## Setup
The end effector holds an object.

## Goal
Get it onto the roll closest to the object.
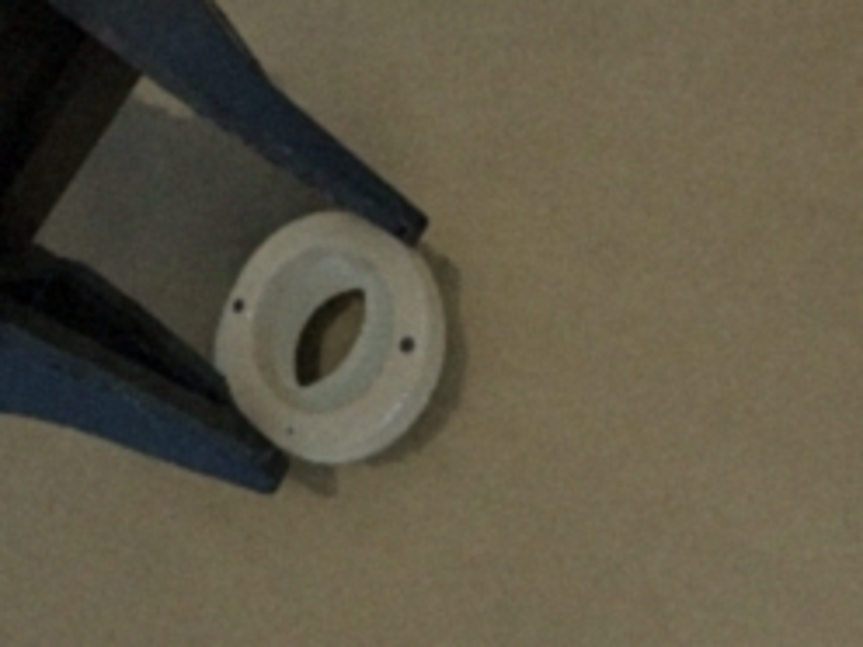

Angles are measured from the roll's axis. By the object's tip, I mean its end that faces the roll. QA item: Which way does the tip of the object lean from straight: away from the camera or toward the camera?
The tip leans 9° away from the camera.

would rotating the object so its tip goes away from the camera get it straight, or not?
no

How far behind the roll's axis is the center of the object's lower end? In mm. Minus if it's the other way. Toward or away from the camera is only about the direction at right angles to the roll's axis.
-12

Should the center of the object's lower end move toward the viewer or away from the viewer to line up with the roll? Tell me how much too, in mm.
away, 12 mm

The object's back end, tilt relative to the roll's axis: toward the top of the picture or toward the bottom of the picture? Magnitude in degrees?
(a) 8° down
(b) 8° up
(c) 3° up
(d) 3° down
a

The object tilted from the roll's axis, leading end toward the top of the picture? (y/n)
yes
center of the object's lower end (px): [339, 331]
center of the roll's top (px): [304, 317]
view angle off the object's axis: 29°
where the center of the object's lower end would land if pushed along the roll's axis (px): [353, 342]
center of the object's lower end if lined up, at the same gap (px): [290, 306]
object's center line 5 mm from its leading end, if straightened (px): [325, 321]
